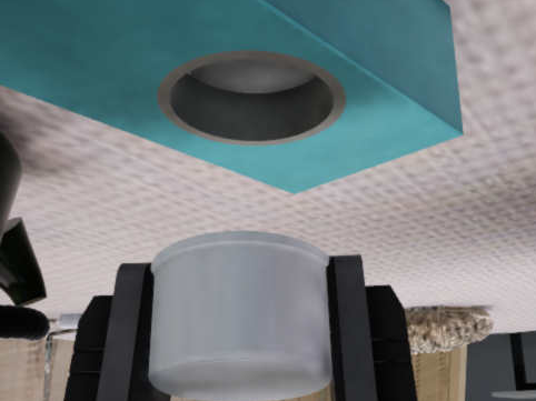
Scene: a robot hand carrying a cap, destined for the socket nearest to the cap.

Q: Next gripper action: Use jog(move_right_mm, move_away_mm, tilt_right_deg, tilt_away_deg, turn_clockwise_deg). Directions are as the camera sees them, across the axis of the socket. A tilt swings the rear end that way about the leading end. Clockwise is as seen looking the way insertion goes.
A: jog(1.8, 4.6, 0, 10, 0)
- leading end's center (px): [243, 271]
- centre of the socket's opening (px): [252, 105]
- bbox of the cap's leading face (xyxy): [151, 229, 333, 303]
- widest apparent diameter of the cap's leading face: 182 px
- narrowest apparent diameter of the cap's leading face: 73 px
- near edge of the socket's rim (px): [253, 58]
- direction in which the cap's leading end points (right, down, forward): [-0.03, -0.90, 0.44]
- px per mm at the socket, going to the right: 4.7
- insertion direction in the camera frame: [-0.02, -0.96, 0.28]
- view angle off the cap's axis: 66°
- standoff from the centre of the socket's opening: 38 mm
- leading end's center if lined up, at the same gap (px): [252, 277]
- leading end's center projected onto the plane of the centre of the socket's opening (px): [244, 93]
